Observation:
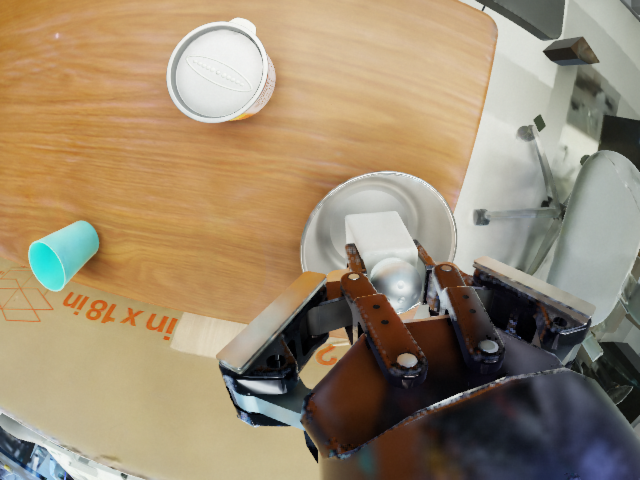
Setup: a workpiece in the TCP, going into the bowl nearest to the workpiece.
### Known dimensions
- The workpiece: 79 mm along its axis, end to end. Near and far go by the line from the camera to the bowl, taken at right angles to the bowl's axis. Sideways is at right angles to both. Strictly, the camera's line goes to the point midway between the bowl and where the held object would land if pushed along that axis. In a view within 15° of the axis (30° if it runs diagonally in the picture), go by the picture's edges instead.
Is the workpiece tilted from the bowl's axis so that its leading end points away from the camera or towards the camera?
away
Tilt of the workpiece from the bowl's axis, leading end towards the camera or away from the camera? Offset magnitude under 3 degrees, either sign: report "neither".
neither
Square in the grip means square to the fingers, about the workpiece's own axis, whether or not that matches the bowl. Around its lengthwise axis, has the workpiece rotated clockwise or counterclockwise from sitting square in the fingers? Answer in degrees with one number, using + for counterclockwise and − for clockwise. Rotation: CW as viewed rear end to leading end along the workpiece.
1
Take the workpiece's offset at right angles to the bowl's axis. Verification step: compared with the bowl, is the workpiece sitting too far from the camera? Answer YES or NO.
NO
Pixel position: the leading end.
[372, 237]
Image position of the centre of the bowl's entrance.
[383, 253]
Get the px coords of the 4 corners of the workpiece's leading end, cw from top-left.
[344, 214], [397, 210], [397, 258], [347, 263]
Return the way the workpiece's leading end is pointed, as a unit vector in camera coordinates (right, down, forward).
[-0.01, -0.36, 0.93]
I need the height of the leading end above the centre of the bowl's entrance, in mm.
6.7 mm
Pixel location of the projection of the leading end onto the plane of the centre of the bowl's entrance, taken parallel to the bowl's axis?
[370, 233]
